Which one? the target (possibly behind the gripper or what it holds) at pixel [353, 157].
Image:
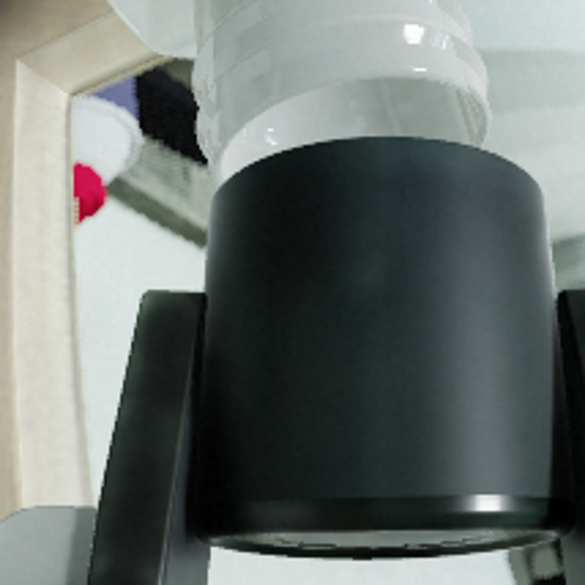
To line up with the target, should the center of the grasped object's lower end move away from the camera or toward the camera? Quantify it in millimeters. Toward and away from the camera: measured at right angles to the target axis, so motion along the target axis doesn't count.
Toward, 8.0 mm

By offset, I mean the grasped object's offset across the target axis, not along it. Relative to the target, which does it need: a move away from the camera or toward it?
toward
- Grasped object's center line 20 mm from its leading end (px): (380, 371)
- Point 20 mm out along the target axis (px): (389, 310)
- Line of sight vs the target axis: 60.6°
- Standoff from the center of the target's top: 4.8 mm
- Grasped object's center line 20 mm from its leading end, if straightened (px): (414, 367)
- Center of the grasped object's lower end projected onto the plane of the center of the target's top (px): (369, 185)
